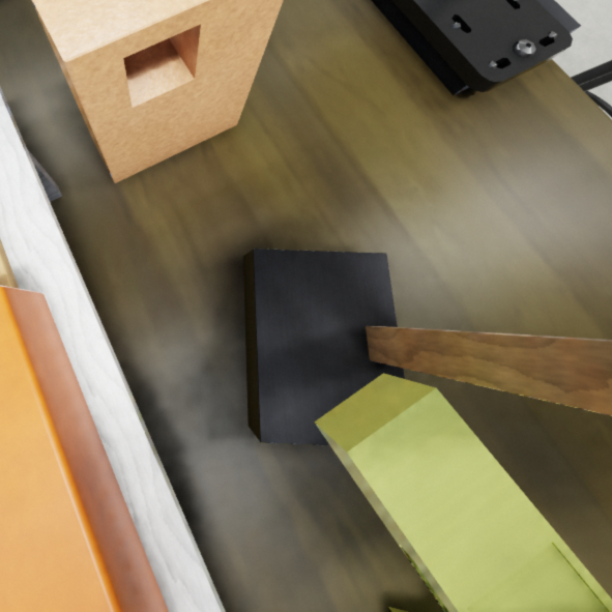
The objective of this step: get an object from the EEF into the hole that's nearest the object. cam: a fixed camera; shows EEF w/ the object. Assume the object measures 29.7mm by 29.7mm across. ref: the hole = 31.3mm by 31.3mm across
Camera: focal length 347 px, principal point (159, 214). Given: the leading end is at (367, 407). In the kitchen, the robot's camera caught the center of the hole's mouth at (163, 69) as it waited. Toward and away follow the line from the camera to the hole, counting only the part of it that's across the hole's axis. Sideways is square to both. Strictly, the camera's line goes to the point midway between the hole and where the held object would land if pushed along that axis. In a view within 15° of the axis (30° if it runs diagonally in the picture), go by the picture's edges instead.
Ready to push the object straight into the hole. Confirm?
Not yet. Swing the object's tail end 7° left and 3° to the far side, pivoting on its leading end. Roll it 4° clockwise, as seen from its tail end. Then push it straight in.
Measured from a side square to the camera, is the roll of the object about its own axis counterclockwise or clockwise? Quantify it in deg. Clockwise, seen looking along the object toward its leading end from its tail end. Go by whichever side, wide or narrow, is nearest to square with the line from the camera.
12° clockwise
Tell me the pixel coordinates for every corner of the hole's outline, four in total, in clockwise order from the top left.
(123, 58), (200, 24), (194, 79), (132, 107)
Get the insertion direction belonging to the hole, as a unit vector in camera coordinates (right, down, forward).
[-0.45, -0.86, 0.25]
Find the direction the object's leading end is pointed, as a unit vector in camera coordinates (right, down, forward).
[-0.53, -0.79, 0.32]
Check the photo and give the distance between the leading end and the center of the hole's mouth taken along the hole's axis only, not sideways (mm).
137.0
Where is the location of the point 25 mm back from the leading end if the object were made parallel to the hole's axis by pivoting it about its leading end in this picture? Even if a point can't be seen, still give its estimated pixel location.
(420, 493)
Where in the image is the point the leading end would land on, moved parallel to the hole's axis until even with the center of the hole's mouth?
(163, 70)
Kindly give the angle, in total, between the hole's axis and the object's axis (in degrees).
7
